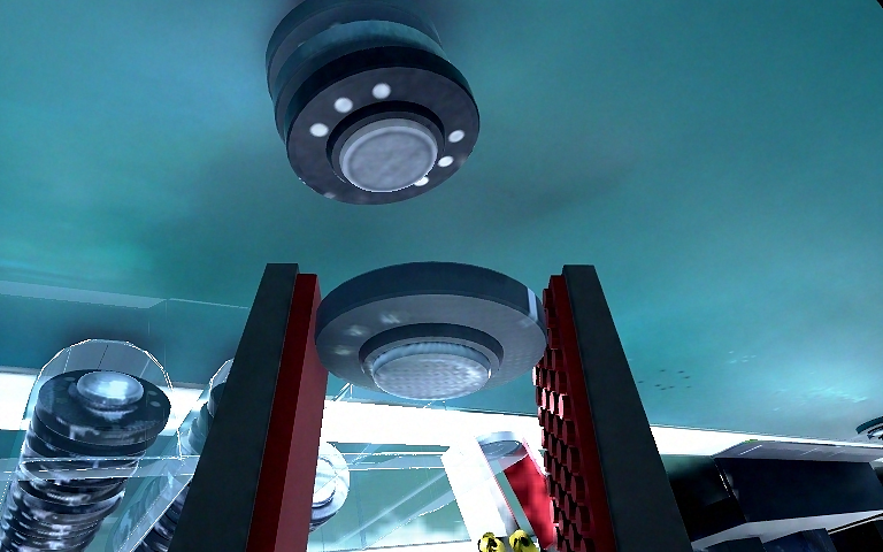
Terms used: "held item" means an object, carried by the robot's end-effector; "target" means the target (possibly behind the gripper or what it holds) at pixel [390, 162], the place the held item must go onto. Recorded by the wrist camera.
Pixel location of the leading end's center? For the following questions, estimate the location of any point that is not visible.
(430, 323)

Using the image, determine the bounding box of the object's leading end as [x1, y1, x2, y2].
[316, 259, 544, 370]

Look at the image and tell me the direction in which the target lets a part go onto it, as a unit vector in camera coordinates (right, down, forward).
[-0.22, -0.83, 0.51]

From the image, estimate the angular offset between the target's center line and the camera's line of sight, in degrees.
49

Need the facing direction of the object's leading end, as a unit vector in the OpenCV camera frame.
[-0.02, -0.84, 0.54]

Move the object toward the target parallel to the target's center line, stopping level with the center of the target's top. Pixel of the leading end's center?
(392, 169)

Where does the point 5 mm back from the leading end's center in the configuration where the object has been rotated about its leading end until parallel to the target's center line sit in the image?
(437, 351)

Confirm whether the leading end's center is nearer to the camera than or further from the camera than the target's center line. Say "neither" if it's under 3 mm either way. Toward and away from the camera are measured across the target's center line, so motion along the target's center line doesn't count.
neither

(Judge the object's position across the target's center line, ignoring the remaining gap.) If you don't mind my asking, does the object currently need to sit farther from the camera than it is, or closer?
closer

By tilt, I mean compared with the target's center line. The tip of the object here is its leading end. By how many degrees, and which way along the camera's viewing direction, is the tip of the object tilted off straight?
2° away from the camera

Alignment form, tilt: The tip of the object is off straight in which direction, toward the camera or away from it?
The tip is off straight by 2° away from the camera.

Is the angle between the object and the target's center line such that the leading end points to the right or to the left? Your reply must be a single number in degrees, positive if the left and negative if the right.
-11

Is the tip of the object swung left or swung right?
It's swung right.
